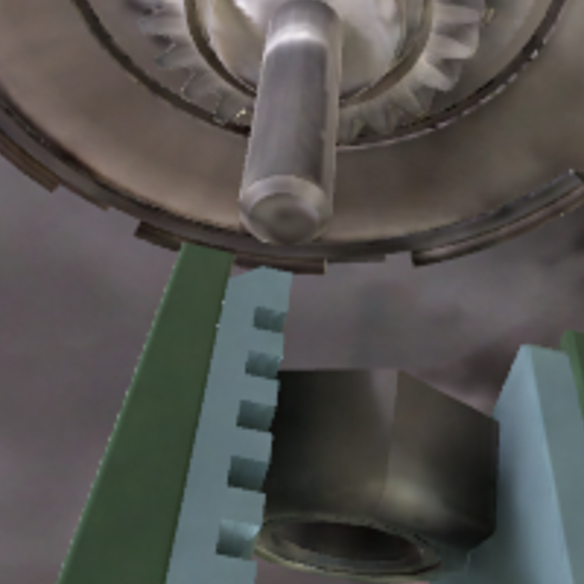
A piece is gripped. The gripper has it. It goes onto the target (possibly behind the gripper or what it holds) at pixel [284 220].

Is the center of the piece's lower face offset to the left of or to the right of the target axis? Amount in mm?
8 mm right
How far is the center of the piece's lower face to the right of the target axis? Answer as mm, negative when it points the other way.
8
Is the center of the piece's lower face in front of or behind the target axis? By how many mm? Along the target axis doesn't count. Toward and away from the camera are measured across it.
9 mm in front
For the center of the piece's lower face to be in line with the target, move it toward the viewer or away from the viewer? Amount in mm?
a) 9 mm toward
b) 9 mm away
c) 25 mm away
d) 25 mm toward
b
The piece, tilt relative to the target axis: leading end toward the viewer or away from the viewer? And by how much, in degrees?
17° toward
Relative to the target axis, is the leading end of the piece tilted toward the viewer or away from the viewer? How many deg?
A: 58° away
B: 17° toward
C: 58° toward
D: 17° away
B
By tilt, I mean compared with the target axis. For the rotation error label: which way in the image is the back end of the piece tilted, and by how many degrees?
Left, 5°
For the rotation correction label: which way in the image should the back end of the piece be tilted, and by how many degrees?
Right, 5°
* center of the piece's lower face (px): x=362, y=421
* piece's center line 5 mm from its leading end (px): x=353, y=494
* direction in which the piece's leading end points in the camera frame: [0.12, -0.76, 0.64]
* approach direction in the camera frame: [0.00, -0.55, 0.83]
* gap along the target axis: 29 mm
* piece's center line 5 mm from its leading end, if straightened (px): x=361, y=484
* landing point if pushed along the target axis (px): x=368, y=156
